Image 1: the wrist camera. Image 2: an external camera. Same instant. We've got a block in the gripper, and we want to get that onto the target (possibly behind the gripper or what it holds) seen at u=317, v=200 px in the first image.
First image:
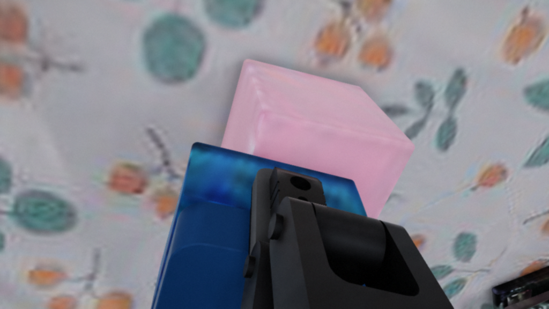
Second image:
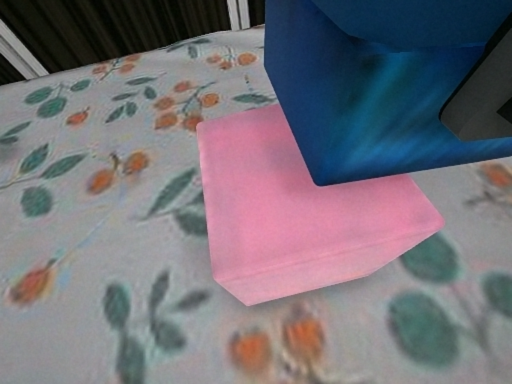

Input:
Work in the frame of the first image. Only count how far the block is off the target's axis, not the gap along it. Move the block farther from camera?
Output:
Yes
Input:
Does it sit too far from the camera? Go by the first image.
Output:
No.
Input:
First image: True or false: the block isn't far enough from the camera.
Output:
True
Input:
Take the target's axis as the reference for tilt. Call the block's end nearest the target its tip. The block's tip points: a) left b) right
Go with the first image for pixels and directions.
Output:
b
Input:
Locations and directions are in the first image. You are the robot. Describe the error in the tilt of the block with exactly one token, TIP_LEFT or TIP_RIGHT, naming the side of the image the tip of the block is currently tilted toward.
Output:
TIP_RIGHT
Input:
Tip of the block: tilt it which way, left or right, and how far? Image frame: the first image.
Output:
6° to the left
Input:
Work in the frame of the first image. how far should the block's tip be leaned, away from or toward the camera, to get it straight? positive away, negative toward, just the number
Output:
-2°
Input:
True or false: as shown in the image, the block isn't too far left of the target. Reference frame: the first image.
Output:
False
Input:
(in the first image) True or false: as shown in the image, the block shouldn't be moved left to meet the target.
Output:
True
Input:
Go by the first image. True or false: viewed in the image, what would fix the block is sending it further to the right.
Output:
True
